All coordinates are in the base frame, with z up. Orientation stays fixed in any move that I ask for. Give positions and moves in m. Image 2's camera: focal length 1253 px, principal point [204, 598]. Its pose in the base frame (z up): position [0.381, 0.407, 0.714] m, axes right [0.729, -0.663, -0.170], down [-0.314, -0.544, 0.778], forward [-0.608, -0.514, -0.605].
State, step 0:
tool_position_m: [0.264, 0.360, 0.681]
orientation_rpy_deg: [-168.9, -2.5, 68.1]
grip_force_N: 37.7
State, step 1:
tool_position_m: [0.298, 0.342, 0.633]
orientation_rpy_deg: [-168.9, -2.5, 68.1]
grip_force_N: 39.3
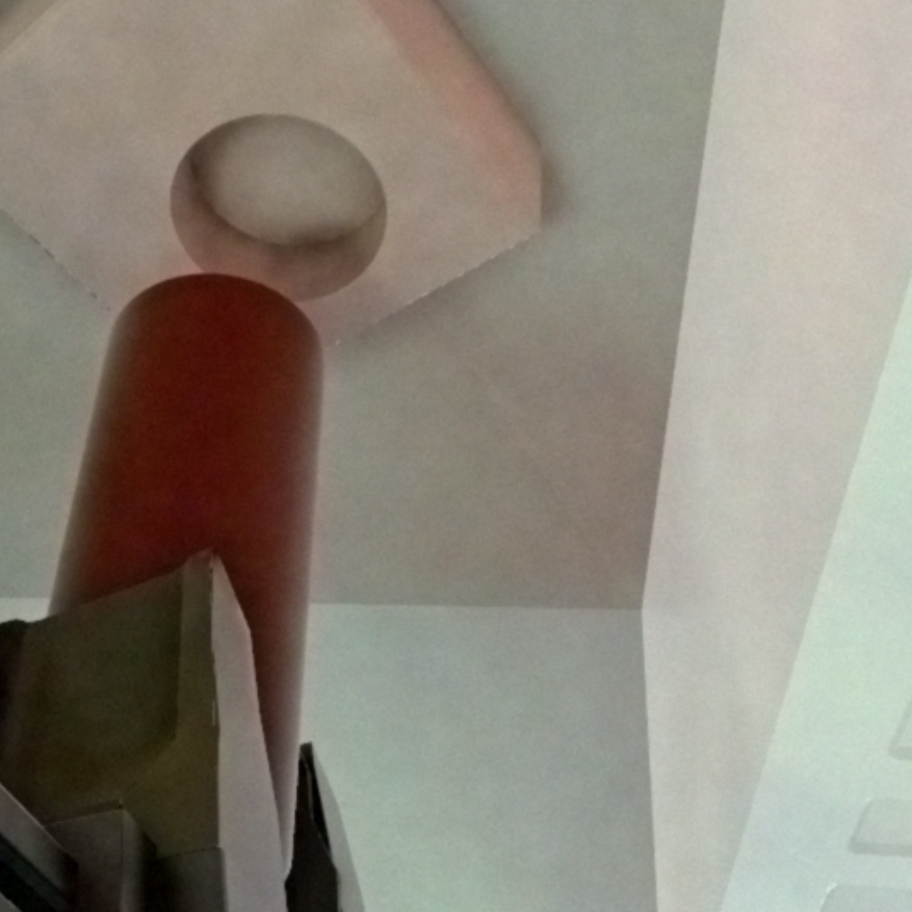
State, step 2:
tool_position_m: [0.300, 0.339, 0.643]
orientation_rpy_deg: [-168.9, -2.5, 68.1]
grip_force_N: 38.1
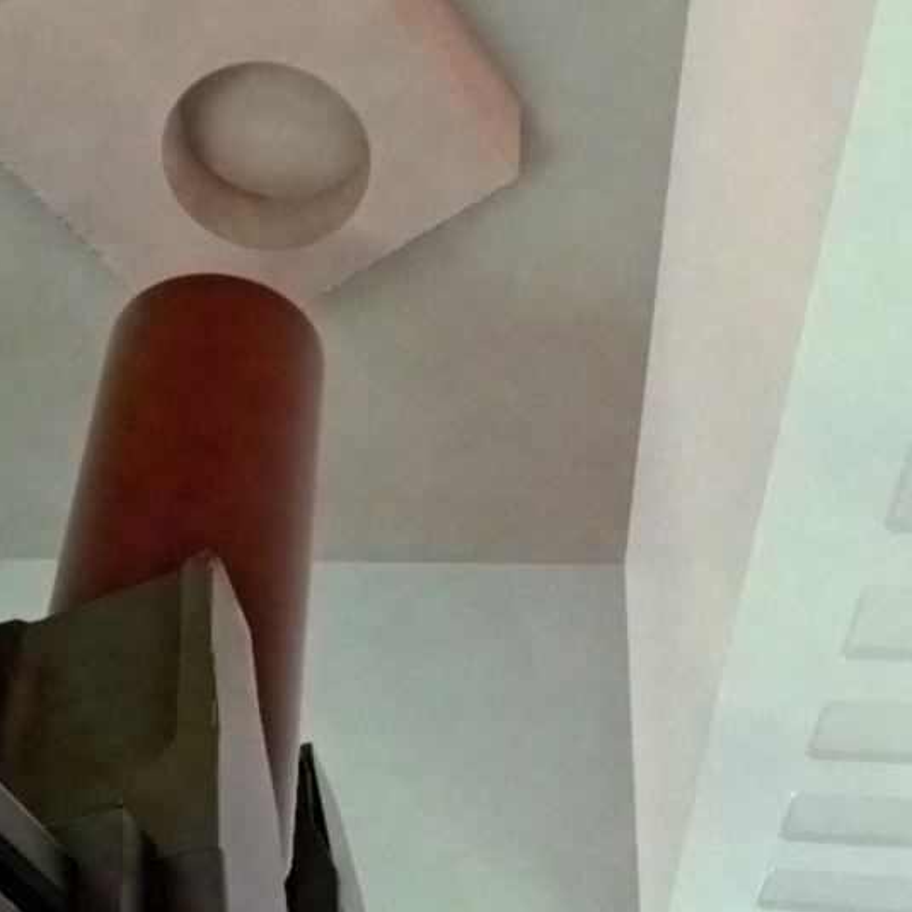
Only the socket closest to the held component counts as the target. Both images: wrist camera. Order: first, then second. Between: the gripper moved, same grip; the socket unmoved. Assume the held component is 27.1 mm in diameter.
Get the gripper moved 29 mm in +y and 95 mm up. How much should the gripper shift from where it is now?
[0.000, 0.029, 0.095]
